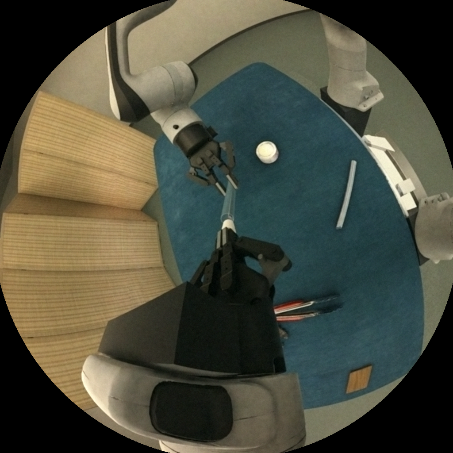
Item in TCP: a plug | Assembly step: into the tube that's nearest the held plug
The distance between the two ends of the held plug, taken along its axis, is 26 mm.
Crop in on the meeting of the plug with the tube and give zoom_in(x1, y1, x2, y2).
zoom_in(170, 170, 270, 270)
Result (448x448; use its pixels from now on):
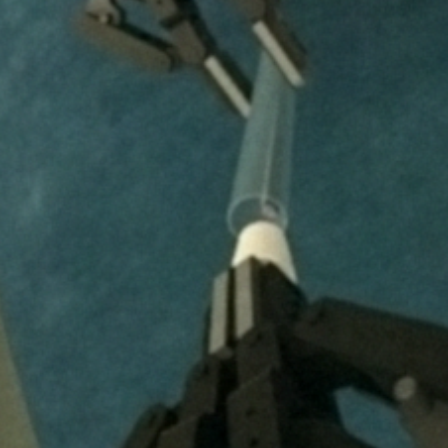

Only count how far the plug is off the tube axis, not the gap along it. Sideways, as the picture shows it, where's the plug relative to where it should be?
Too far right

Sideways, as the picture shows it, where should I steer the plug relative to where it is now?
Further left

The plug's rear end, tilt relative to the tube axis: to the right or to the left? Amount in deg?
Right, 4°

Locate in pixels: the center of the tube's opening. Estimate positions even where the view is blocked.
[257, 220]

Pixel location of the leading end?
[262, 240]

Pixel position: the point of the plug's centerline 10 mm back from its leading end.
[262, 257]

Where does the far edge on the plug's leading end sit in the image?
[260, 259]

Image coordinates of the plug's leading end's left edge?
[239, 238]

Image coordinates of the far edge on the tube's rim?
[254, 242]

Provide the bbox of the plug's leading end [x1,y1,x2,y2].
[239, 221, 285, 259]

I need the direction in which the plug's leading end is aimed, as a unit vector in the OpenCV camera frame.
[0.01, -0.54, 0.84]

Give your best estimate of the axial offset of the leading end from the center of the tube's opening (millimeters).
13 mm

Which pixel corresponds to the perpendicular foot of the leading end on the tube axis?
[254, 239]

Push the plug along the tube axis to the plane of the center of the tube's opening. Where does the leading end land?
[264, 221]

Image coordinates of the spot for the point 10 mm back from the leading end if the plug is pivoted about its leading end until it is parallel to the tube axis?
[260, 257]

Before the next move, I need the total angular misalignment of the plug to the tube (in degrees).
4°
